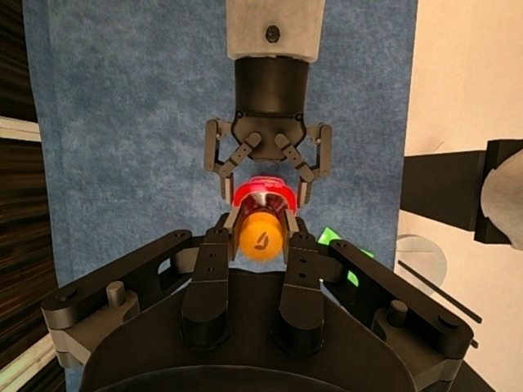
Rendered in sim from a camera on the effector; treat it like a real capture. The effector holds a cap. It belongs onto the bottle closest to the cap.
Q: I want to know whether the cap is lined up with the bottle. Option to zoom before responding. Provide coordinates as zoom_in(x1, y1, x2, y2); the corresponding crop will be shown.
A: zoom_in(210, 180, 310, 280)
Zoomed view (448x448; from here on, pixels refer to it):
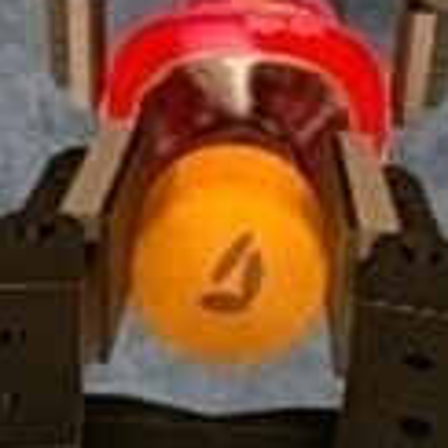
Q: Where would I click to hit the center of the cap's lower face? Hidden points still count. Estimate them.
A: [231, 229]
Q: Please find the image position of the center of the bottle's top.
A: [235, 211]
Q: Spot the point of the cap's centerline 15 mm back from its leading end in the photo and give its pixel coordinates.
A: [229, 271]
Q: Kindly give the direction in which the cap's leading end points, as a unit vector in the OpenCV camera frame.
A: [0.02, -0.27, 0.96]
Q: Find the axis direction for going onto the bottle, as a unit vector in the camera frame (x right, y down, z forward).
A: [0.04, -0.13, 0.99]
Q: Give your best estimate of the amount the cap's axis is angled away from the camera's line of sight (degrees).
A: 25 deg
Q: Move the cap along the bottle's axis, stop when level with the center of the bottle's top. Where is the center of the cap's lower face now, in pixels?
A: [232, 222]
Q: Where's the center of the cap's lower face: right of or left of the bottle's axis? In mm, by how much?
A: Left, 0.3 mm
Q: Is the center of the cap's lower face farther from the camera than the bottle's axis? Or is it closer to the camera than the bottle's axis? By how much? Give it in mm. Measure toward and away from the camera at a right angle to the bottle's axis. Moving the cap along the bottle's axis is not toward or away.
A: Farther, 2.0 mm
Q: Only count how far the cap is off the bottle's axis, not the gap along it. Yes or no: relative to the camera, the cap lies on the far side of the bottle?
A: Yes
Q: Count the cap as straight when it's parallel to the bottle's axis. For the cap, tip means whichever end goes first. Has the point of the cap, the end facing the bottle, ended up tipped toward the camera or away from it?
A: Toward the camera
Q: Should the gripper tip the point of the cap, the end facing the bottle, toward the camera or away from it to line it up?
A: Away from it
